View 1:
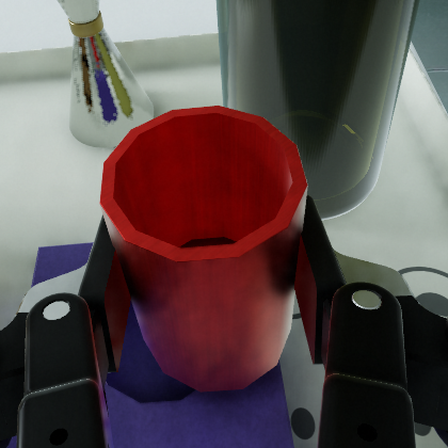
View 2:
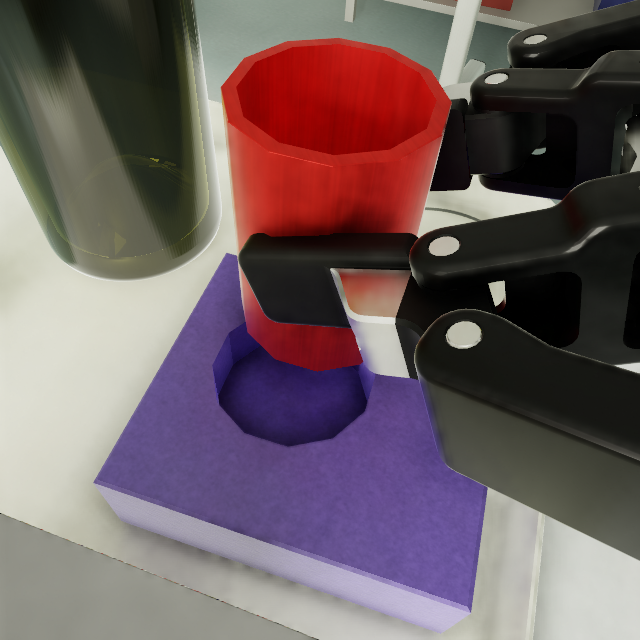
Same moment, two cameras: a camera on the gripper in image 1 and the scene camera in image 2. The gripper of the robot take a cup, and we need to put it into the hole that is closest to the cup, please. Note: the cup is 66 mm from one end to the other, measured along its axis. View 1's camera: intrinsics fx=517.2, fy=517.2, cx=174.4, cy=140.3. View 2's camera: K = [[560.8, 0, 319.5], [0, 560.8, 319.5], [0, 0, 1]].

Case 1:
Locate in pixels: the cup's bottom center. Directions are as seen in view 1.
[215, 316]

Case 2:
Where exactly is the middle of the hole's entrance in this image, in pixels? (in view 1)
[160, 328]

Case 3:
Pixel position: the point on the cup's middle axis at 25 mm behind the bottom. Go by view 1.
[210, 272]

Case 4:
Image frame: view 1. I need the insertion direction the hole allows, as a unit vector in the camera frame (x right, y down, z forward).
[0.11, 0.71, 0.70]

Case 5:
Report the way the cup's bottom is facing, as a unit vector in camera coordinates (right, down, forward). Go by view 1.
[0.10, 0.71, 0.70]

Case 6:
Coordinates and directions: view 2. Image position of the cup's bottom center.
[320, 305]

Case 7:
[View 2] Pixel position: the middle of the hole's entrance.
[293, 370]

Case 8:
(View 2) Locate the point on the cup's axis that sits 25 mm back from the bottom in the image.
[325, 243]

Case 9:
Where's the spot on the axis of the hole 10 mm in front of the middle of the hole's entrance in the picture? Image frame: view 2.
[294, 350]

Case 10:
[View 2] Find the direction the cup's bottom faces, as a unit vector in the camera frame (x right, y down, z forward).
[-0.05, 0.61, 0.79]

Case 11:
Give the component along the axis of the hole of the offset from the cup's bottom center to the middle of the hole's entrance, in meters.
0.009

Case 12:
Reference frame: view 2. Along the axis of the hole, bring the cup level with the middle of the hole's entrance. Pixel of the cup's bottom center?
[319, 323]

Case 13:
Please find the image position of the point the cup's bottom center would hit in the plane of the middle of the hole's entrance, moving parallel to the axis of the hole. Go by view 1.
[216, 329]

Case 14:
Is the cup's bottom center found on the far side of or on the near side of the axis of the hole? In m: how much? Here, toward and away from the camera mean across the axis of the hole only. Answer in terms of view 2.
0.017 m to the far side

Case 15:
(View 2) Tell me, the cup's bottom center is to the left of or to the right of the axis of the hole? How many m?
0.007 m right

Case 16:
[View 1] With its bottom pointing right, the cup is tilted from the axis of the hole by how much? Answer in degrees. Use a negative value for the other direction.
-1

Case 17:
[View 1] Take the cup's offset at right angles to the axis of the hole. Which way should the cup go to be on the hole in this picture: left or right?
left
